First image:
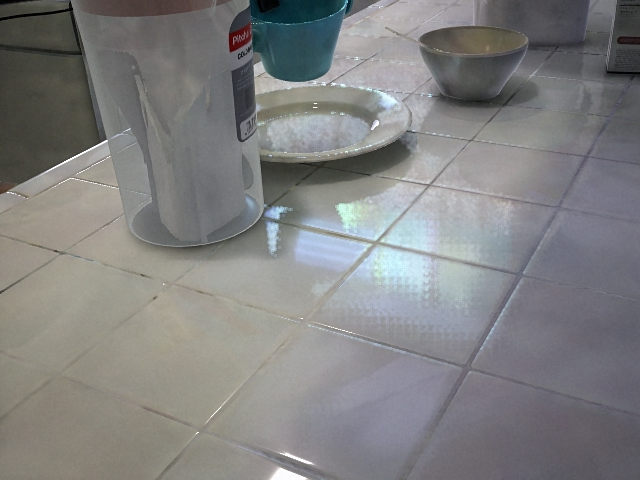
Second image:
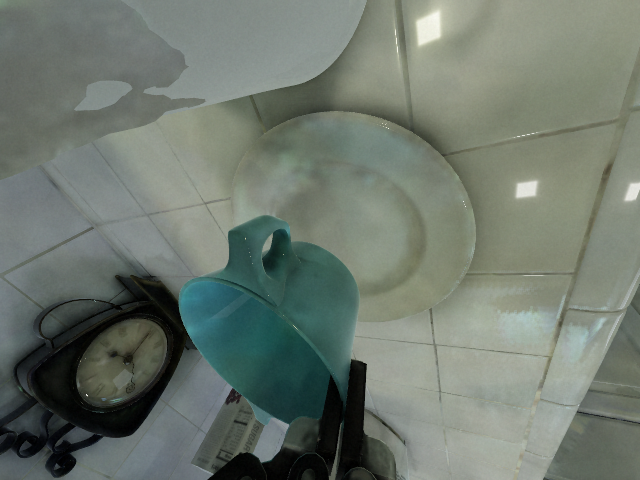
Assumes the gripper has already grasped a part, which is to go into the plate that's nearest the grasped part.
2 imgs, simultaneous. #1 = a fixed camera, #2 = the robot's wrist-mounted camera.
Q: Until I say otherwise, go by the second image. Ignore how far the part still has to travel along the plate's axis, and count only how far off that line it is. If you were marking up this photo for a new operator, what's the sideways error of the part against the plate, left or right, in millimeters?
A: Left, 4.5 mm
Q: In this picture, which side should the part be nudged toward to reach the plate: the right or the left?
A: It should be nudged toward the right.
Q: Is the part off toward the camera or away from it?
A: toward
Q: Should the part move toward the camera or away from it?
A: away
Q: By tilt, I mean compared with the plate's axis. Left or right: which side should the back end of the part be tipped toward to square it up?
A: Right
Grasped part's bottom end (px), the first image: (298, 66)
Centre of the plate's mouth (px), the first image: (308, 117)
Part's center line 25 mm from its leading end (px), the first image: (297, 42)
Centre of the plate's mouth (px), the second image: (336, 247)
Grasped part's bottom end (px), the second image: (313, 282)
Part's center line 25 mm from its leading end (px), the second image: (294, 307)
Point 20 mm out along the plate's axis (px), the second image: (330, 261)
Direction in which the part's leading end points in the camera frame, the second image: [0.45, -0.47, 0.76]
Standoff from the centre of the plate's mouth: 55.1 mm
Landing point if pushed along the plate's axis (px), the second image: (335, 237)
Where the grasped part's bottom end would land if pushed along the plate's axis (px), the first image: (302, 120)
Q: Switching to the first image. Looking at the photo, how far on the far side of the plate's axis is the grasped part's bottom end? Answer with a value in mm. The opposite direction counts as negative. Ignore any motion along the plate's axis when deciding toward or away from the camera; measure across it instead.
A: -7.7
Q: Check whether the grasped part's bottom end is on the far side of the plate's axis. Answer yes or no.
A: No
